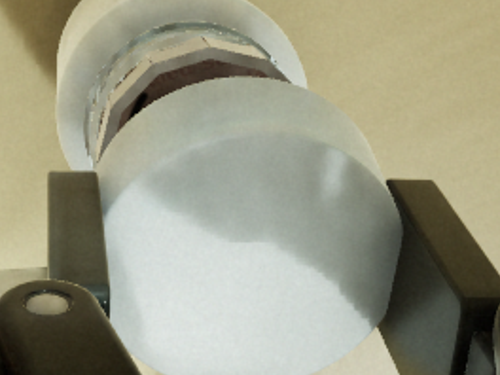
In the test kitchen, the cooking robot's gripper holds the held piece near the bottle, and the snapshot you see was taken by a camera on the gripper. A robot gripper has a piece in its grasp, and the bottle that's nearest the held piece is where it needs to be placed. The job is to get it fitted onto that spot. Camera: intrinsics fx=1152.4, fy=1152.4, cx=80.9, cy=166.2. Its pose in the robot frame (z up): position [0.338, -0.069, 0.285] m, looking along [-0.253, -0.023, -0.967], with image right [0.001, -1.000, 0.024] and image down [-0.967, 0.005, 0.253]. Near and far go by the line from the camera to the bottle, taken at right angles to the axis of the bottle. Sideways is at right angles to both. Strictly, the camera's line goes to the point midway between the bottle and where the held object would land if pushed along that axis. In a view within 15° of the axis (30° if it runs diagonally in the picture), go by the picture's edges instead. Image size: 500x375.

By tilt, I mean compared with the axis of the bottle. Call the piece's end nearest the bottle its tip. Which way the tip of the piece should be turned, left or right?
It should be turned to the left.

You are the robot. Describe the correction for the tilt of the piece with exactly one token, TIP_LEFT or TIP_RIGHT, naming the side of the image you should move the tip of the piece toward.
TIP_LEFT

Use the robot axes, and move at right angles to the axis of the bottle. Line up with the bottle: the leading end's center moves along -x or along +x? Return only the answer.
+x

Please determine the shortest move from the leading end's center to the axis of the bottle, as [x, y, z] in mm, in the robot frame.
[2.0, 0.5, 0.0]

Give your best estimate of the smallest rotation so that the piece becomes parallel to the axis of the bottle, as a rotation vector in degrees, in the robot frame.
[1, 16, 0]

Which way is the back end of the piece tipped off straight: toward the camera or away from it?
The back end is tipped away from the camera.

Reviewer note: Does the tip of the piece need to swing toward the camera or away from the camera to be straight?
The tip needs to swing 13° away from the camera.

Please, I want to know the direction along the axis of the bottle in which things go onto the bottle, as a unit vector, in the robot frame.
[0.00, 0.00, -1.00]

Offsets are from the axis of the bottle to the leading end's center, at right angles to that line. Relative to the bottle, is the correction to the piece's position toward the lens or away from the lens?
Toward the lens
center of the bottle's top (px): (211, 159)
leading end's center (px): (233, 207)
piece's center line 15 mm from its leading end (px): (246, 264)
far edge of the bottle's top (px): (261, 253)
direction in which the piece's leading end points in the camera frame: [-0.01, -0.50, 0.86]
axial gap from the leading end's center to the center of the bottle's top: 22 mm
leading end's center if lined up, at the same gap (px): (230, 194)
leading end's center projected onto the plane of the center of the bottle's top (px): (213, 170)
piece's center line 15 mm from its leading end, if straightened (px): (249, 238)
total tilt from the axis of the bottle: 16°
